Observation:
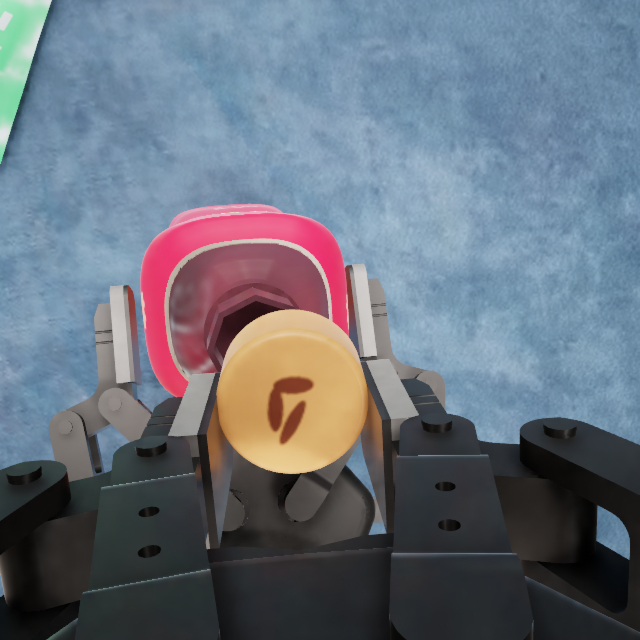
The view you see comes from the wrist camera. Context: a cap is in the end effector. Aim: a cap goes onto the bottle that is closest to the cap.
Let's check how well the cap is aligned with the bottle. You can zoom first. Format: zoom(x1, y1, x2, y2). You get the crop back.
zoom(120, 260, 410, 550)
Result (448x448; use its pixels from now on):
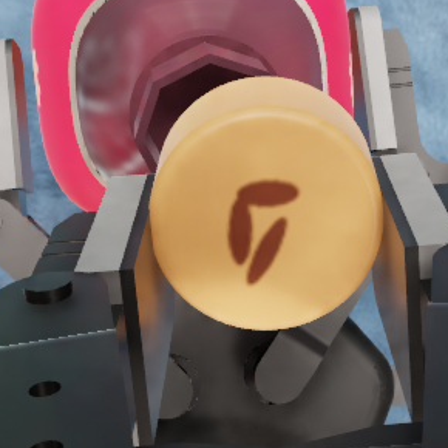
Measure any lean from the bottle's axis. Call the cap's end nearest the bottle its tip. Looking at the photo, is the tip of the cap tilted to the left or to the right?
To the right.
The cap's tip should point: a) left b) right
a
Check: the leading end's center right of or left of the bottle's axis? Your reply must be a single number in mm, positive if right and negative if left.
5.7
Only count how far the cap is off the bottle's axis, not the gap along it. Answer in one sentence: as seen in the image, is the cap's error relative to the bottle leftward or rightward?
Its error is rightward.
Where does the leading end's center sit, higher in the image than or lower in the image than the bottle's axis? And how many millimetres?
lower, 3.2 mm
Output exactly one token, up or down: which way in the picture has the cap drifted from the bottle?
down
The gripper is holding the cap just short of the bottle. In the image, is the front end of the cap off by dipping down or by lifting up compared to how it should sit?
up
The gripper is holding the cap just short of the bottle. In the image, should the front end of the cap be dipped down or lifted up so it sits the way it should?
down
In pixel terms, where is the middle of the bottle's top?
(215, 133)
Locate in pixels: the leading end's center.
(265, 181)
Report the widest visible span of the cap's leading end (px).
216 px
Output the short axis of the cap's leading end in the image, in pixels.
206 px
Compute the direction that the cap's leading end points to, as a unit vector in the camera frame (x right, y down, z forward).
[-0.04, -0.22, 0.98]
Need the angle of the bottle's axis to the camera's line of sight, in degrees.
12°
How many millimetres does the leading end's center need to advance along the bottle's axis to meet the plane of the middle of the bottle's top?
Hard to tell from nearly end-on: about 10 to 29 mm. A look from the side would help.
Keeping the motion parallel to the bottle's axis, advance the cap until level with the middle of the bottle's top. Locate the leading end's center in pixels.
(252, 152)
